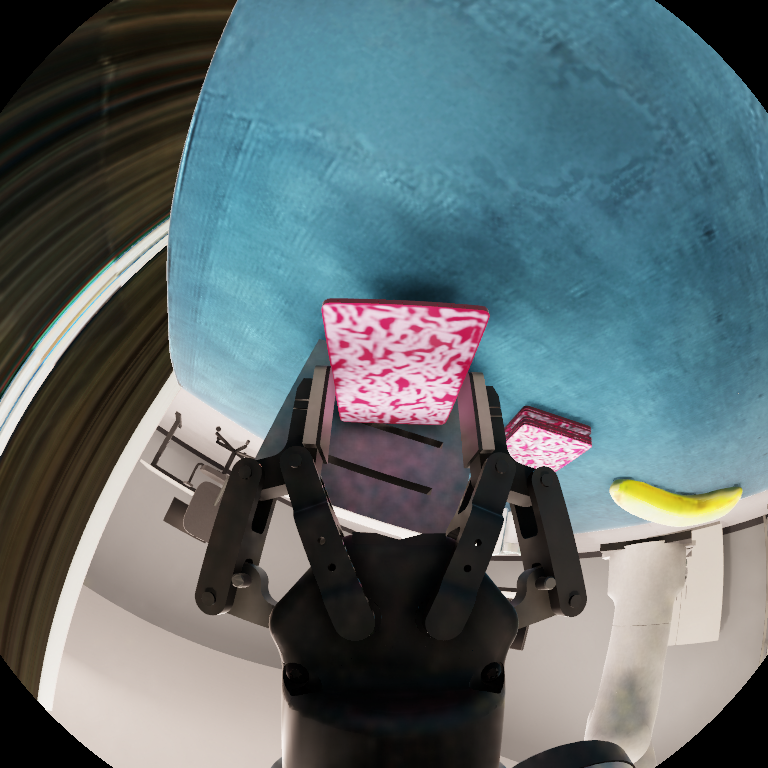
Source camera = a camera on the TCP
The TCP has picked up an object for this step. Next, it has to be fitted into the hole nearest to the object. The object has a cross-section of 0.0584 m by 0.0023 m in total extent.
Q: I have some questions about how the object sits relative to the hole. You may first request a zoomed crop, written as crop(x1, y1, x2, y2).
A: crop(290, 250, 520, 480)
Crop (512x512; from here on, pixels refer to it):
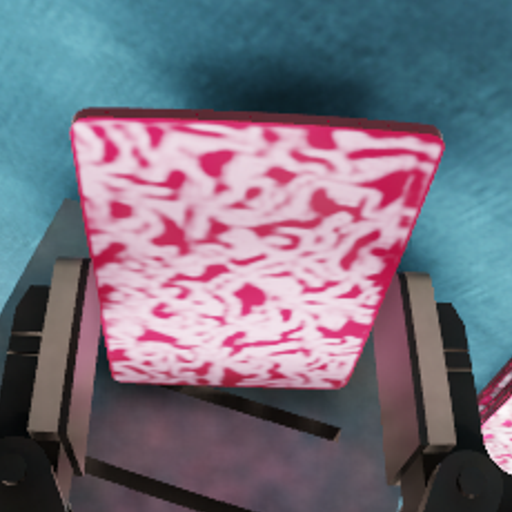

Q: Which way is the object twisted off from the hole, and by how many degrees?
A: Counterclockwise, 16°

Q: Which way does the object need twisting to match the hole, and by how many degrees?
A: Clockwise, 16°

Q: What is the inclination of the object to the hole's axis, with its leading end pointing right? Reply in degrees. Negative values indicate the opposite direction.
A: +4

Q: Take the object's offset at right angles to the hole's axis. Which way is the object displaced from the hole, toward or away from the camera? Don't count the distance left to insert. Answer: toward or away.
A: away

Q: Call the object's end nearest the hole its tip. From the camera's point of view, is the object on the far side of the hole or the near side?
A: The far side

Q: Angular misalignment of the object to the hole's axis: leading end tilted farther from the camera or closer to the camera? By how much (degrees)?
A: farther, 2°

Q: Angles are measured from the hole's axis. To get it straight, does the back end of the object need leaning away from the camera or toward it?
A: Away from the camera
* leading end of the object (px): [229, 382]
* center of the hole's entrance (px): [227, 400]
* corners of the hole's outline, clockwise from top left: [118, 357], [341, 428], [338, 442], [112, 370]
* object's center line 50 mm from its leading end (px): [244, 266]
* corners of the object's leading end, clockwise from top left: [116, 374], [341, 381], [342, 389], [115, 382]
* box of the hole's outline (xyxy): [112, 357, 341, 442]
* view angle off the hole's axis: 27°
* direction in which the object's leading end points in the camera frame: [-0.03, 0.54, 0.84]
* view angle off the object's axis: 27°
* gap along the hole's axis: 4.6 mm
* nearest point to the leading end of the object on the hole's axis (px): [229, 392]
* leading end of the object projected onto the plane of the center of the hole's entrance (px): [227, 390]
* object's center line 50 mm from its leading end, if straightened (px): [264, 263]
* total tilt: 5°
